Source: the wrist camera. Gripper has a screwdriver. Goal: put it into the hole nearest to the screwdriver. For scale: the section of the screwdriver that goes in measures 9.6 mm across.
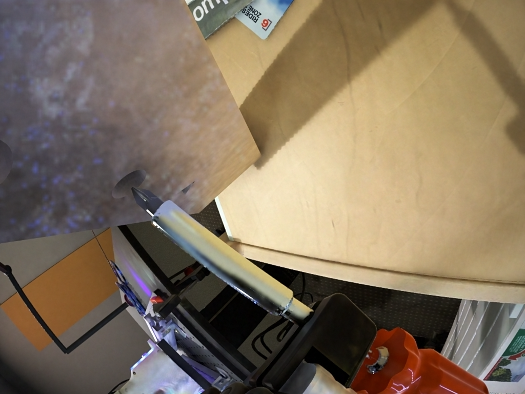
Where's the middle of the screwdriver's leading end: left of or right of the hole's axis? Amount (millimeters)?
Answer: right, 0.2 mm
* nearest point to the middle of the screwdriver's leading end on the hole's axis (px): (132, 188)
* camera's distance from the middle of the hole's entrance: 8.8 cm
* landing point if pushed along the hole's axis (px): (129, 183)
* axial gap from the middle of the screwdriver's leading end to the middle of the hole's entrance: 1.6 mm

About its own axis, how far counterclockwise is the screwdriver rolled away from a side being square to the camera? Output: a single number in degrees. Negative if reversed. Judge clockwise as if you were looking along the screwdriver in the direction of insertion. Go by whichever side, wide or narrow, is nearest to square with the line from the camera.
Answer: 30
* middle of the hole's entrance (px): (129, 184)
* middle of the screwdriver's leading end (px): (132, 187)

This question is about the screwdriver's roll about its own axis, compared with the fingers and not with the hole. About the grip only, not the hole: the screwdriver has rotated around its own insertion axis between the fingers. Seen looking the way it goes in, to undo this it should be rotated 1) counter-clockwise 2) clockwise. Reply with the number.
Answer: 1

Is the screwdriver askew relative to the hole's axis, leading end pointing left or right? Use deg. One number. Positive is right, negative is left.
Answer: -12

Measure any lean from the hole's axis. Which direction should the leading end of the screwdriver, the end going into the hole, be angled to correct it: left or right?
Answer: right
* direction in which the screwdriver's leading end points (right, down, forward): [-0.80, -0.60, 0.00]
